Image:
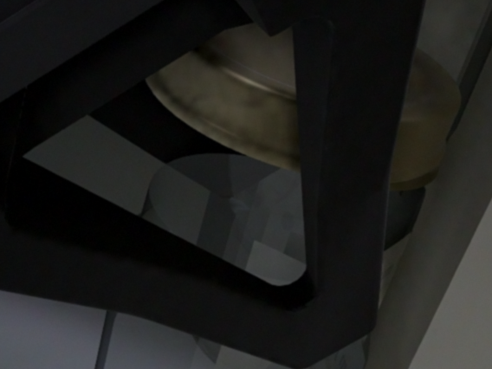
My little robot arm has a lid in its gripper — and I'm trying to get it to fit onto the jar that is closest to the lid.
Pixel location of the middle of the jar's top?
(267, 211)
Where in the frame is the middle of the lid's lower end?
(294, 102)
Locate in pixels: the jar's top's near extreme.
(248, 273)
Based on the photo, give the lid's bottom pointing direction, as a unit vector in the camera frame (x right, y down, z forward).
[-0.26, 0.79, 0.55]
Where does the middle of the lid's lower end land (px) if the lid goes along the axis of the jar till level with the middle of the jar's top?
(258, 218)
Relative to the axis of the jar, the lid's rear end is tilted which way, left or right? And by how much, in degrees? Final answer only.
1° right
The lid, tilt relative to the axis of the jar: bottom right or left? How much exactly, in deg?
1° left
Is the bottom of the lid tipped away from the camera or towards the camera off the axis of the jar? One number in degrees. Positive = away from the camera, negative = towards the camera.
1
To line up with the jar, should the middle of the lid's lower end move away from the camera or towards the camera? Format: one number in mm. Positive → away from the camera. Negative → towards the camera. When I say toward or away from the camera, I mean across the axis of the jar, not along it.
3.2
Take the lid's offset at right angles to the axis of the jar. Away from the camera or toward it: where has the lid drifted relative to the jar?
Toward it
